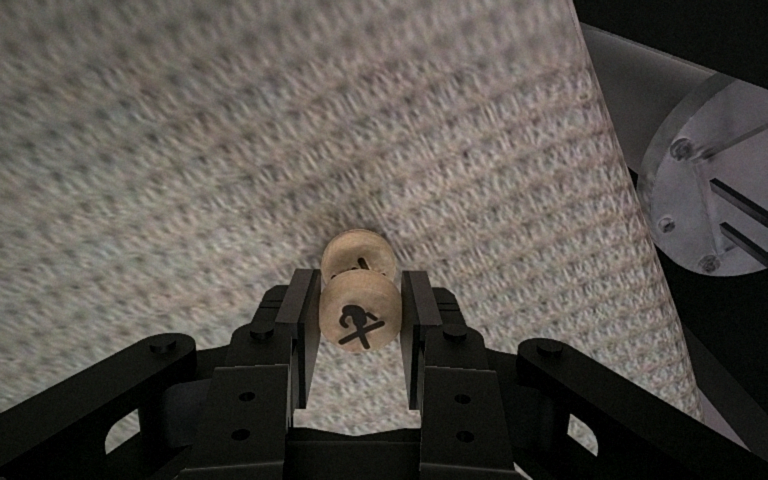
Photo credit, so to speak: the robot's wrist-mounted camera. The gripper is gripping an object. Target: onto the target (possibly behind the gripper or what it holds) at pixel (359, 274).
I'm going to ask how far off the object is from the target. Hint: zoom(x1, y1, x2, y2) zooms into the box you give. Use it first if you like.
zoom(250, 180, 430, 360)
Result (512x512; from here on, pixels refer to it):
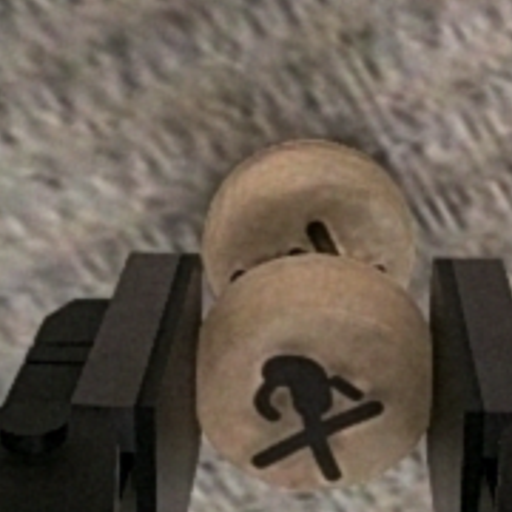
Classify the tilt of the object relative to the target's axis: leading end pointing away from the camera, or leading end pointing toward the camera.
Toward
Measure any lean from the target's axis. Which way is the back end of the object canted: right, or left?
It's canted left.
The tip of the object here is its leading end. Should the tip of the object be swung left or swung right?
It should be swung left.
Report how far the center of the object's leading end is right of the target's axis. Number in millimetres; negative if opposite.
0
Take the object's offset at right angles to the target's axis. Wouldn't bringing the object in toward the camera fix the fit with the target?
No
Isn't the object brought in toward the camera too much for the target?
Yes
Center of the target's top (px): [312, 269]
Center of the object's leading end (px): [315, 340]
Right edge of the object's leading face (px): [430, 333]
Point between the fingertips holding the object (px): [314, 372]
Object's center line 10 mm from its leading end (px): [313, 404]
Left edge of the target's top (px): [209, 281]
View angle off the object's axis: 39°
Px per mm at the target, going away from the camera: 7.2
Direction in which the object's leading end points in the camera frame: [-0.02, -0.54, 0.84]
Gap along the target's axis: 19 mm
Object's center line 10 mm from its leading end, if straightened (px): [322, 399]
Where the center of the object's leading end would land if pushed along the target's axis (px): [305, 244]
